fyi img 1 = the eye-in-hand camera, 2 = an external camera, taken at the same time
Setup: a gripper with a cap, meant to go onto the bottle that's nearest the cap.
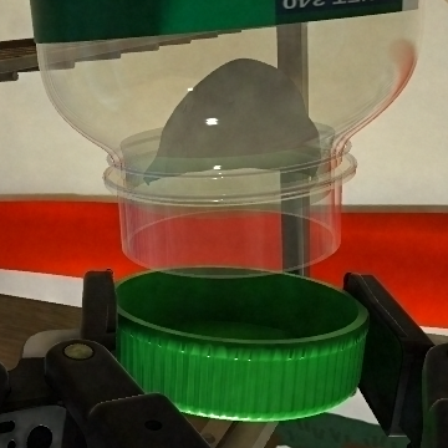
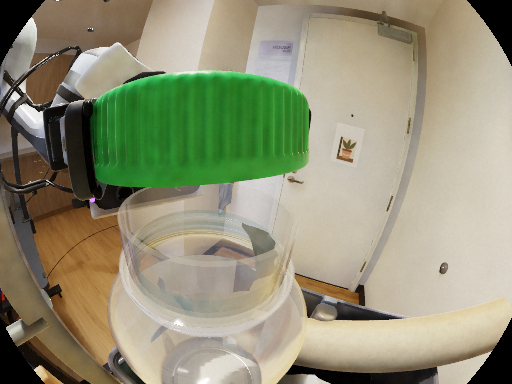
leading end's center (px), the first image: [232, 297]
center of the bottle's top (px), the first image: [227, 239]
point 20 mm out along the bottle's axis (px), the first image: [231, 317]
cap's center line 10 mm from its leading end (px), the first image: [229, 338]
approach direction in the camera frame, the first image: [-0.10, -0.95, -0.31]
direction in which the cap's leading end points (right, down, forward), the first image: [0.01, -0.98, -0.21]
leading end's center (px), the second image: [201, 158]
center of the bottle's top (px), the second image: [208, 205]
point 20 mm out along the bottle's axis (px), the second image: [216, 132]
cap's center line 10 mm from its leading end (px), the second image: [200, 123]
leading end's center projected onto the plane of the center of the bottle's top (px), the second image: [198, 196]
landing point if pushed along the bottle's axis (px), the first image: [230, 249]
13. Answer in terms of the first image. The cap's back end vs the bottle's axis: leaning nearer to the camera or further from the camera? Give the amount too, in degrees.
nearer, 7°
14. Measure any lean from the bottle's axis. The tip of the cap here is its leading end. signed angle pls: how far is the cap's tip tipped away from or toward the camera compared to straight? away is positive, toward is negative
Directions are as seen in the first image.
+7°
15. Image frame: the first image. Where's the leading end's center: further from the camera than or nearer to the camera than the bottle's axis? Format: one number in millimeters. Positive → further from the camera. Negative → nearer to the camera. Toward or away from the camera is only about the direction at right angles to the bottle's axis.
-6.7
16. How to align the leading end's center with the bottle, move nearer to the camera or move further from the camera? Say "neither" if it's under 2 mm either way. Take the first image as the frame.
further
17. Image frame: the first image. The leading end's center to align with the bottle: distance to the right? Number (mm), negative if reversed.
-0.4
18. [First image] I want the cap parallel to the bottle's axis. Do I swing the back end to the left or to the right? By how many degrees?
right, 5°
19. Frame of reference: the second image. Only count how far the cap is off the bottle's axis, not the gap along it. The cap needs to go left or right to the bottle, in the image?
Right
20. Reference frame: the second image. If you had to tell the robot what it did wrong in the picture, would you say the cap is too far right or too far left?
I'd say it's too far left.
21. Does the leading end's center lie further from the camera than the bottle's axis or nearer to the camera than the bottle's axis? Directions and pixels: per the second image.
further
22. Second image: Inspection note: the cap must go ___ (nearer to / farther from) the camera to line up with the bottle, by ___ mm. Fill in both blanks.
Nearer to, 5.9 mm
